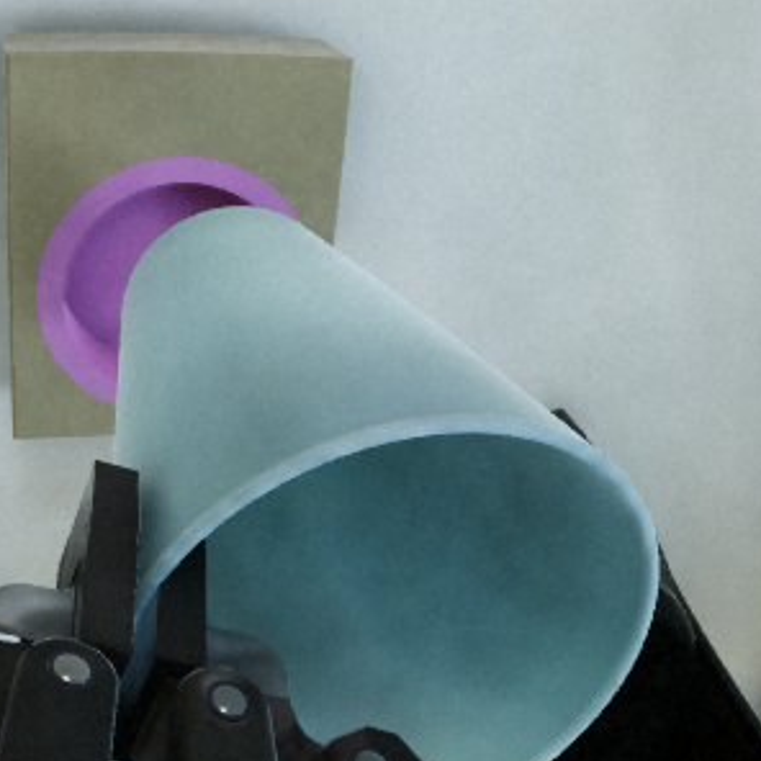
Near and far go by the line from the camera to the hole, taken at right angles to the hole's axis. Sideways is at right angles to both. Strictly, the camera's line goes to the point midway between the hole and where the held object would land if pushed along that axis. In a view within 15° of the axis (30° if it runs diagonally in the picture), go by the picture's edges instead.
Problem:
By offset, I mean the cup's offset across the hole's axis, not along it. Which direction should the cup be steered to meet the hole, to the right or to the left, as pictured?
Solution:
It should be steered to the left.
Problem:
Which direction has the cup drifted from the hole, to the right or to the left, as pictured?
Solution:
It has drifted to the right.
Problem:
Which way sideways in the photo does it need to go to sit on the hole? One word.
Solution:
left
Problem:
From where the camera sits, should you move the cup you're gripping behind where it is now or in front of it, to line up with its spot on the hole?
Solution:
Behind
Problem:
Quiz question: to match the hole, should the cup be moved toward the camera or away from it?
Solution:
Away from it
